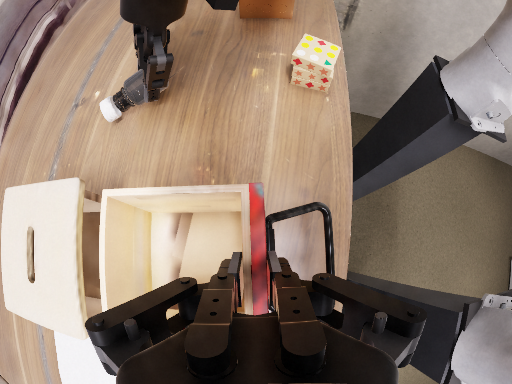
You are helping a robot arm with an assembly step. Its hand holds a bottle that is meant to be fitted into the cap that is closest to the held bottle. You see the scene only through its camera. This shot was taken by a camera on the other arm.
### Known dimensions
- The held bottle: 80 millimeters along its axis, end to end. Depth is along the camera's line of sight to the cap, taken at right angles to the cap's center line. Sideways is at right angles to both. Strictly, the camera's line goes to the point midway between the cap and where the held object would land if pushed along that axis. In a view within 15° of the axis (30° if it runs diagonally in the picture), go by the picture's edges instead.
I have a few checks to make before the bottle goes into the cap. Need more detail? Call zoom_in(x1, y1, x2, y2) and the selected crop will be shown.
zoom_in(80, 40, 180, 140)
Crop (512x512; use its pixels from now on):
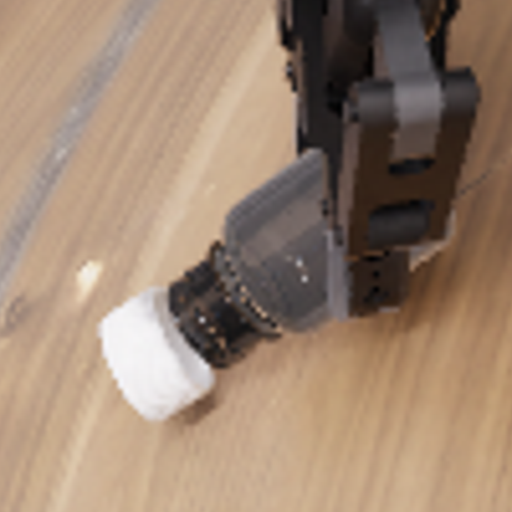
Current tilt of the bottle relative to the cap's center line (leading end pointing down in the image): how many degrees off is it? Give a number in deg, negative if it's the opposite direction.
7
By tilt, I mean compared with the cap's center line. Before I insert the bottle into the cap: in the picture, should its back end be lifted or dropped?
Dropped
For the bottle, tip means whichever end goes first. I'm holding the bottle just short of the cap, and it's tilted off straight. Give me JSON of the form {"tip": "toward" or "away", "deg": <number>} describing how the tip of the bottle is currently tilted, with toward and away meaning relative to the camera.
{"tip": "away", "deg": 8}
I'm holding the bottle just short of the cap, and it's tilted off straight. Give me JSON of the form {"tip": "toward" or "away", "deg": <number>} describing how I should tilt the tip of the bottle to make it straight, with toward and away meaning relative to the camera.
{"tip": "toward", "deg": 8}
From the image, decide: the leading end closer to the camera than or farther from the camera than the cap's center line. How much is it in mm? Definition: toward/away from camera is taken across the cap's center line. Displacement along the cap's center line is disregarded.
Unclear from this view: probably between 11.0 mm closer and 12.0 mm farther. I'd look again from closer, or from another side.
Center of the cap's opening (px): [182, 337]
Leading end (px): [199, 327]
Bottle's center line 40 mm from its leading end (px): [304, 247]
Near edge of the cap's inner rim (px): [169, 346]
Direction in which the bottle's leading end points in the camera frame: [-0.88, 0.47, 0.08]
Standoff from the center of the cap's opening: 5.5 mm
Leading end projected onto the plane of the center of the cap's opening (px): [184, 336]
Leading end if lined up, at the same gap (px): [198, 328]
